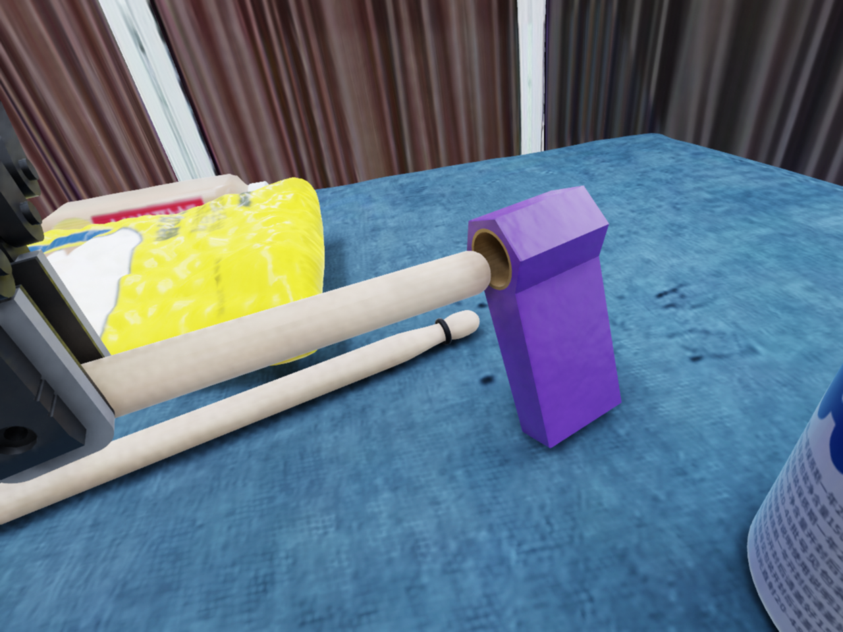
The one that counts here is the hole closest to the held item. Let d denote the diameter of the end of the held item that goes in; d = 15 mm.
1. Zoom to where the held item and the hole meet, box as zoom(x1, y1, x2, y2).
zoom(360, 140, 580, 360)
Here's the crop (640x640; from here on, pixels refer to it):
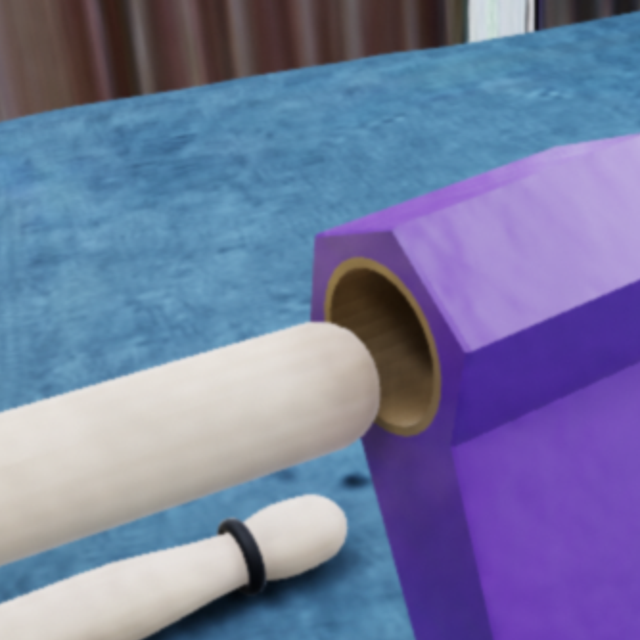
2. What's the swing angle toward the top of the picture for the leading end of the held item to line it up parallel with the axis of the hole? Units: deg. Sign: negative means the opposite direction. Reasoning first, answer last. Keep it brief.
Leading end at (358, 375)
30 mm back along its center line: (131, 447)
If it were straight, that would be at (134, 469)
The difference has a component of 22.0 px toward the top of the picture
At about 9.33 px/mm, that's 22.0 / 9.33 = 2.4 mm
Its rear end leans asin(2.4 / 30) = 5° that way, so its leading end points toward the bottom of the picture
So: 5
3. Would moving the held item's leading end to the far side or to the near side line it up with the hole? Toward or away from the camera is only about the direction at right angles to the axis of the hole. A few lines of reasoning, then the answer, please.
Leading end at (358, 375), hole at (379, 348)
Gap along the axis ≈ 1.7 mm
Pushed straight in, it lands at (370, 370)
Its miss has a component of 17.0 px to the far side
Scale that way ≈ 4.61 px/mm
Offset = 17.0 / 4.61 = 3.7 mm
So: Near side
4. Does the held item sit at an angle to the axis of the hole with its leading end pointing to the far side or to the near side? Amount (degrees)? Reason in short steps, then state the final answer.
If it were straight, the held item would be seen about 59° from end-on
It's seen about 57° from end-on
Its rear end leans 59 - 57 = 2° to the near side, so its leading end points to the far side
So: Far side, 2 deg
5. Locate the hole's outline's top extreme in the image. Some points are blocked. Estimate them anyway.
(348, 270)
